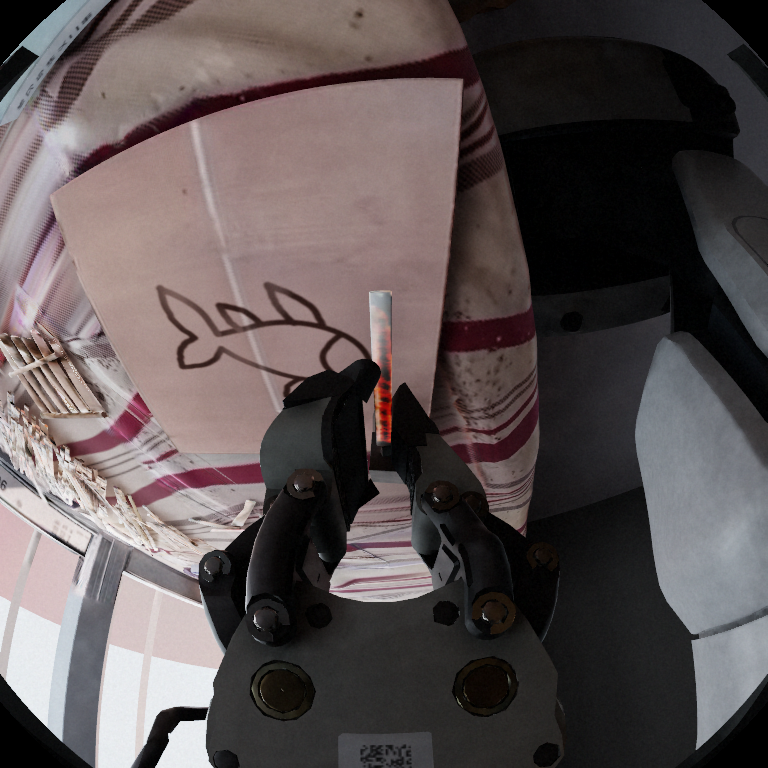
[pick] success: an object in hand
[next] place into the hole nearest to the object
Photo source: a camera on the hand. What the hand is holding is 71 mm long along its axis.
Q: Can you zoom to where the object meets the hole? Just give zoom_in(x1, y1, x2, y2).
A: zoom_in(330, 380, 430, 480)
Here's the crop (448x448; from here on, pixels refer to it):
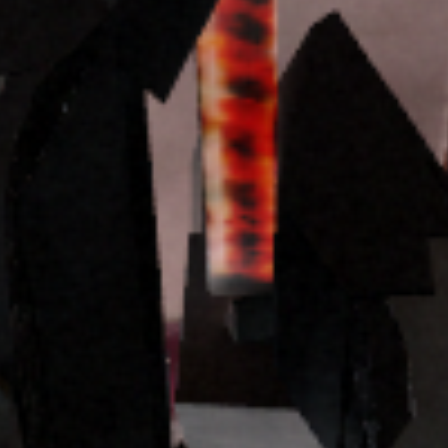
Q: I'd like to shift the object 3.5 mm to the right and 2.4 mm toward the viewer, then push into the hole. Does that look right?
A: Not yet. Tilt the object's back end 20 deg toward the viewer, pivoting on its leading end. Then make that move, and guide it straight in.
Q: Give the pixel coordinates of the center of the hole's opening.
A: (280, 318)
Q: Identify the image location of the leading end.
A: (243, 291)
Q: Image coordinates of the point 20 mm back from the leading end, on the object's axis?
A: (238, 149)
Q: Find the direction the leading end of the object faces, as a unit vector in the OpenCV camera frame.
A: [0.02, 0.74, 0.68]
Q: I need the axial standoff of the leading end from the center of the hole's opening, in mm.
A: 1.5 mm
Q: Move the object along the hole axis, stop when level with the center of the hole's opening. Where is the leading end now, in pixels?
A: (243, 296)
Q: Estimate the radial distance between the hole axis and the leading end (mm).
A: 4.2 mm
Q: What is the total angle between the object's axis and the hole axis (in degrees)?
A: 20 deg
